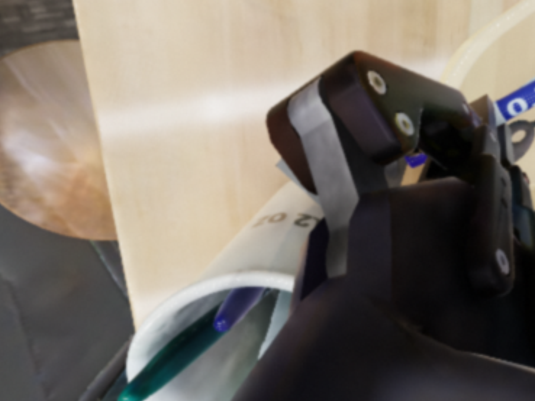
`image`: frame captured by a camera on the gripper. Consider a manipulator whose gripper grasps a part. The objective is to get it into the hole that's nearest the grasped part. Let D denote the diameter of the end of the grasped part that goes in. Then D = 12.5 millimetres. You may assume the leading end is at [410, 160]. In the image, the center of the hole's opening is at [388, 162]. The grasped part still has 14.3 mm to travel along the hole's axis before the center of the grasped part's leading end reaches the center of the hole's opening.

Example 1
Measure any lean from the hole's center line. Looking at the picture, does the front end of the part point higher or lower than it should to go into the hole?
lower
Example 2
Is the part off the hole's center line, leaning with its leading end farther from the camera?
No
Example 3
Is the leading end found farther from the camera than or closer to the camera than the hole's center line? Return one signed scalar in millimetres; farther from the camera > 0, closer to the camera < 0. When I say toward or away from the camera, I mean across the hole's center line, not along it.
-2.2
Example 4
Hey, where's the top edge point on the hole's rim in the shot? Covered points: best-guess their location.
[382, 149]
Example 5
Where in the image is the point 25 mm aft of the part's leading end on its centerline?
[448, 139]
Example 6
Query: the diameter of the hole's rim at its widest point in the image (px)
28
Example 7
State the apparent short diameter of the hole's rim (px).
16
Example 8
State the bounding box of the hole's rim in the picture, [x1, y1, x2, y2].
[379, 149, 397, 175]
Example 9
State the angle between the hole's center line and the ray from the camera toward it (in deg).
56
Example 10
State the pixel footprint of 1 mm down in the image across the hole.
1.8
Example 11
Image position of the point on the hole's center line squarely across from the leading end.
[408, 152]
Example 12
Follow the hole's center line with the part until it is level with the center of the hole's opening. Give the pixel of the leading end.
[389, 169]
